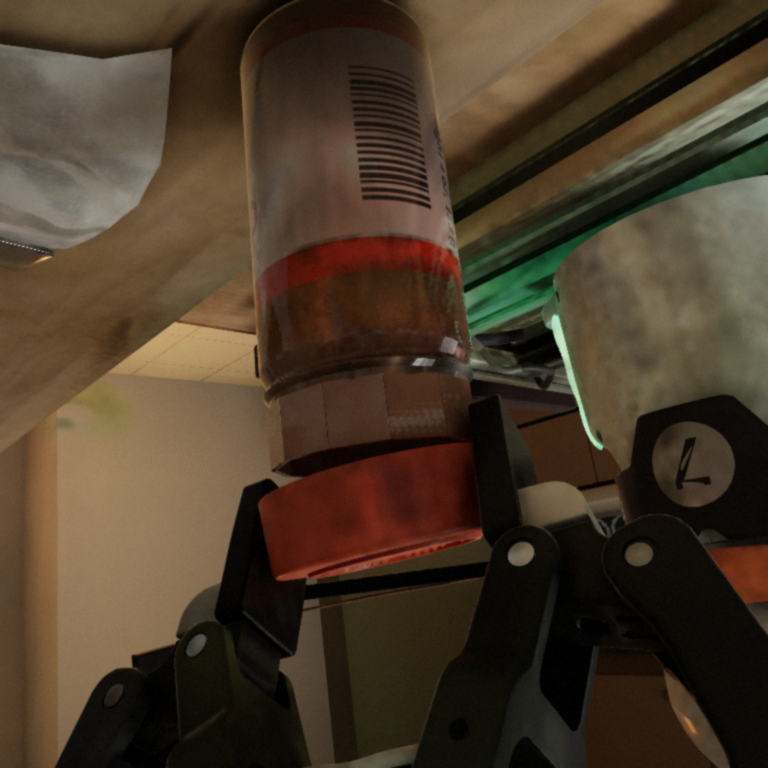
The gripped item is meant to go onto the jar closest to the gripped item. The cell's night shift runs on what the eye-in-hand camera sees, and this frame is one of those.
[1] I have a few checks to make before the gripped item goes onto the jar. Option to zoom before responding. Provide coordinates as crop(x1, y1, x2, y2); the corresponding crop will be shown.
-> crop(120, 328, 560, 768)
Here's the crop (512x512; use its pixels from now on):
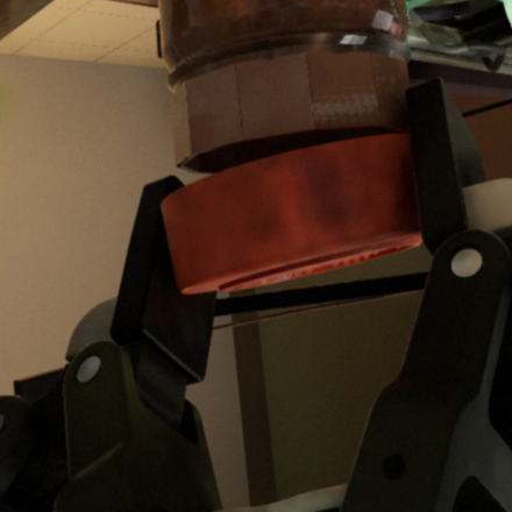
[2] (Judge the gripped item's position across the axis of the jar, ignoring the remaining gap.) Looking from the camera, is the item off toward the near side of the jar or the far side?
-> Near side
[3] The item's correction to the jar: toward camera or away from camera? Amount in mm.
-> Away from camera, 3.8 mm.
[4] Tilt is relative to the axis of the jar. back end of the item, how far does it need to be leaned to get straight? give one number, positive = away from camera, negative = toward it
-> +2°
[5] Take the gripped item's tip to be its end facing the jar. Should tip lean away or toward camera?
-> toward
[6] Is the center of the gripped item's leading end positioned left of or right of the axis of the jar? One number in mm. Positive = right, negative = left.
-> -0.1
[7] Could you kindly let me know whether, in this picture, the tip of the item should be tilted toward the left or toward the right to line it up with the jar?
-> The tip should be tilted toward the right.
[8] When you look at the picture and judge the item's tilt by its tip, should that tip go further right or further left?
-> The tip should go further right.
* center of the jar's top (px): [299, 153]
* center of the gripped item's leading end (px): [301, 175]
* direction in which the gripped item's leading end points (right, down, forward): [-0.23, -0.93, 0.28]
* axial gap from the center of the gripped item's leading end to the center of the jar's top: 5.0 mm
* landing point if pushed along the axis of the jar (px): [298, 150]
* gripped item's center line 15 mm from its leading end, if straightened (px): [311, 251]
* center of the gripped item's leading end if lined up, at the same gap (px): [302, 177]
